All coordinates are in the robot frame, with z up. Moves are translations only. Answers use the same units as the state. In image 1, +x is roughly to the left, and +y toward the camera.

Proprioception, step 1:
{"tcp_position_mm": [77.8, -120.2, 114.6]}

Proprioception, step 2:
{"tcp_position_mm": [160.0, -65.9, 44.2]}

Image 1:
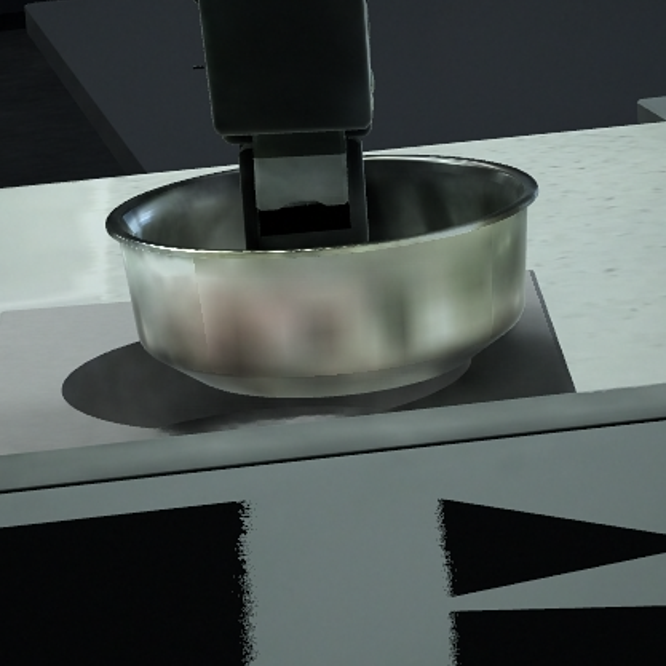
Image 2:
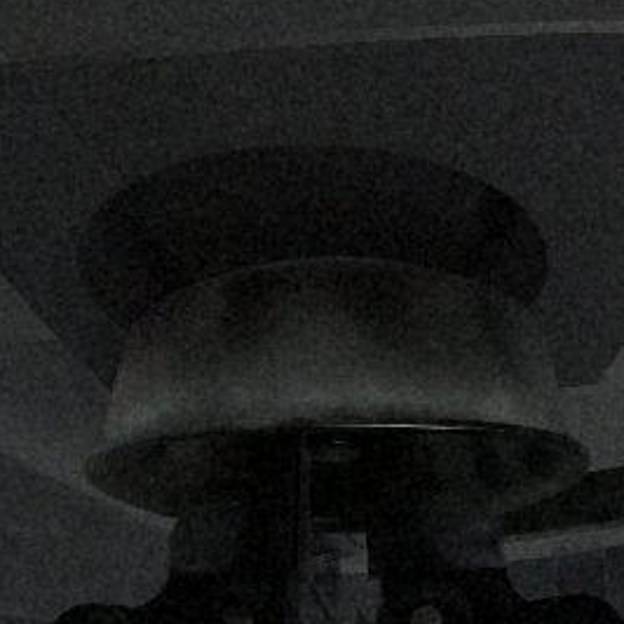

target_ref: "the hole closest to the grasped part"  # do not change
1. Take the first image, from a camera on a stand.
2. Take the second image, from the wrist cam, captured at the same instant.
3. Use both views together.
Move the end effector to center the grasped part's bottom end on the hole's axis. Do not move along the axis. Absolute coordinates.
[172.5, -62.1, 44.2]
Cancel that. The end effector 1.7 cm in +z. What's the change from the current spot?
[0.0, 0.0, 17.0]
